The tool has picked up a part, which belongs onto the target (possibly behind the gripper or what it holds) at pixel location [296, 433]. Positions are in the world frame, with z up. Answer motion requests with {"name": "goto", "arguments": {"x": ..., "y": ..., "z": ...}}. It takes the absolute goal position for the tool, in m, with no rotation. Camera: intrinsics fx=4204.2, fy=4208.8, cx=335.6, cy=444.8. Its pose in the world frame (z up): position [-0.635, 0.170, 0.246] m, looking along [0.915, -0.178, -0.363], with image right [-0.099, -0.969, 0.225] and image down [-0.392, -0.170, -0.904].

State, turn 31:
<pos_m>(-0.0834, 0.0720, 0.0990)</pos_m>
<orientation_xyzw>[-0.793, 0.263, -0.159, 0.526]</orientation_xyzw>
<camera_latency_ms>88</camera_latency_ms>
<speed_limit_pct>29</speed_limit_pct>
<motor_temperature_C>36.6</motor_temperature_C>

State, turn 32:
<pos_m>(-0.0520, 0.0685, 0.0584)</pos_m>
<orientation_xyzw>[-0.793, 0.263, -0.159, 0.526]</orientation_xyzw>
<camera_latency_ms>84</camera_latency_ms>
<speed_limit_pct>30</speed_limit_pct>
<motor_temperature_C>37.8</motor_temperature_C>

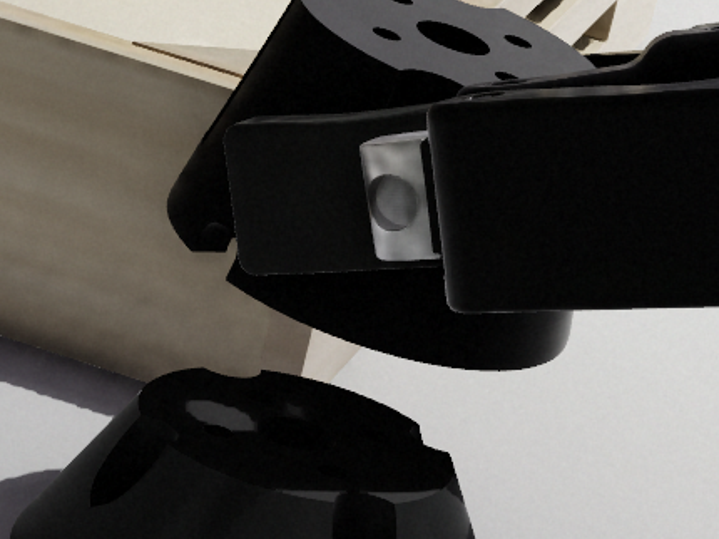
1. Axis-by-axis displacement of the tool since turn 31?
(0.0314, -0.0035, -0.0406)
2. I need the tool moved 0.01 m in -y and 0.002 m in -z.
{"name": "goto", "arguments": {"x": -0.0520, "y": 0.0585, "z": 0.0564}}
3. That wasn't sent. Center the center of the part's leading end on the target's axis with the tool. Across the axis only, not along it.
{"name": "goto", "arguments": {"x": -0.0701, "y": 0.0764, "z": 0.0584}}
